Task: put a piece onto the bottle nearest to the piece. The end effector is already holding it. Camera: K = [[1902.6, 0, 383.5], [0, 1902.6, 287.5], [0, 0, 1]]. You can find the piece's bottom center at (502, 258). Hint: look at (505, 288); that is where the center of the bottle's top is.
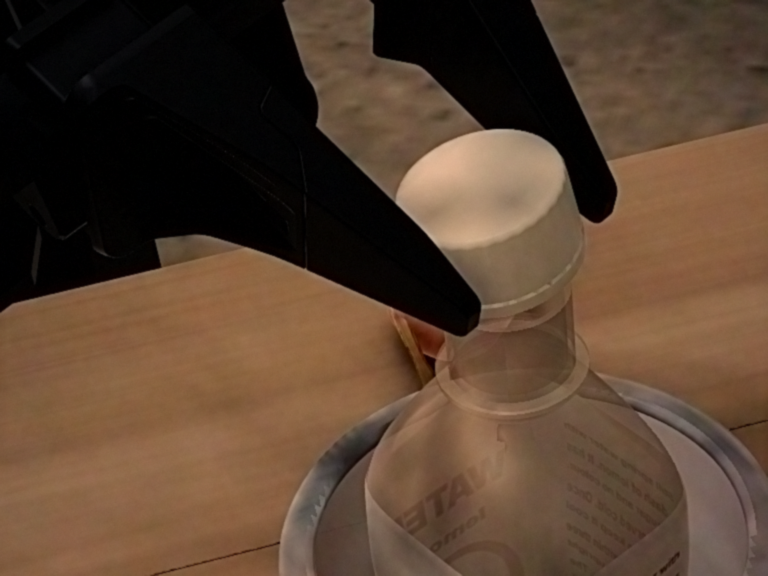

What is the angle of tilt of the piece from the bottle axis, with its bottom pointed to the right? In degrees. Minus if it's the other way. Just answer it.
10
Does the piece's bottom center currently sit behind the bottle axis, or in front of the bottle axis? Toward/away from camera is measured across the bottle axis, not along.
Behind
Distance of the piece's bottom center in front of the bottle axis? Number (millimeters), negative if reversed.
-3.7
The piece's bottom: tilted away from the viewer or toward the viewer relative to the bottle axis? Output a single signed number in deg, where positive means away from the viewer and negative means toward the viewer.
3
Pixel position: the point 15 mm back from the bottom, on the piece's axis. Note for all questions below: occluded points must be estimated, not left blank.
(483, 199)
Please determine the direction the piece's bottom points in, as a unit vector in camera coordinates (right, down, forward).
[0.28, 0.71, 0.65]
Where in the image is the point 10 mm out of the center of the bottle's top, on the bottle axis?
(501, 246)
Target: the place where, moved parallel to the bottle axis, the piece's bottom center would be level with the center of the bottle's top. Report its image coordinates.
(504, 276)
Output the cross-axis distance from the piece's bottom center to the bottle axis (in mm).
3.7 mm
